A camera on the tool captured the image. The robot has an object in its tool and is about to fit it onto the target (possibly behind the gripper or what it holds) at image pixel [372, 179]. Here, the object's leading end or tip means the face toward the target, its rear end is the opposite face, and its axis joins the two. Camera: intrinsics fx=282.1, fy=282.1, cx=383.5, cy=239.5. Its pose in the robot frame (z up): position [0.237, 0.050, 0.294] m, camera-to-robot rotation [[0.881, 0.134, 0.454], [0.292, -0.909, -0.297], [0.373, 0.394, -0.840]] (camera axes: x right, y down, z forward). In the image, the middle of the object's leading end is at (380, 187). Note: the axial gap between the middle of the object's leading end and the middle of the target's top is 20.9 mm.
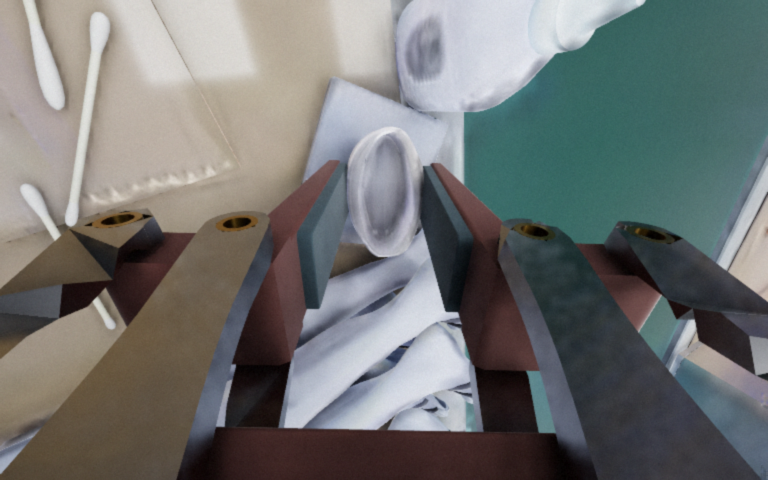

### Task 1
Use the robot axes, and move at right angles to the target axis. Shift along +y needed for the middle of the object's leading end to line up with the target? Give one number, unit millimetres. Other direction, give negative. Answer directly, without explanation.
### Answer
-0.3
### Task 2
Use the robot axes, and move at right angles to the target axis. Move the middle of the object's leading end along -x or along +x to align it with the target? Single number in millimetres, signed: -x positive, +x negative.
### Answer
-4.2
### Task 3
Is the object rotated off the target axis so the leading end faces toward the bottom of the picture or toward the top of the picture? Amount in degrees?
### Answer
up, 0.9°
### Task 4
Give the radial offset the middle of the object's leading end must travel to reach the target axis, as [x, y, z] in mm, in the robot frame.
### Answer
[4.2, -0.3, 0.0]
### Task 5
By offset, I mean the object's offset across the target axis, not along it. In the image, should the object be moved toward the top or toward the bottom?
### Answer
Bottom
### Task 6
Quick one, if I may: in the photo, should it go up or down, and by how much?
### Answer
Down, 1.6 mm
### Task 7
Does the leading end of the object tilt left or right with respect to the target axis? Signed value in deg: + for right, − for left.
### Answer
+11.8
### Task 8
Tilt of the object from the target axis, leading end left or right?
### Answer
right
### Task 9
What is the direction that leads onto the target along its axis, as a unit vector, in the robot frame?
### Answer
[0.00, 0.00, -1.00]
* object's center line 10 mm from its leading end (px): (384, 194)
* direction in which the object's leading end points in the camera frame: [-0.18, -0.43, 0.88]
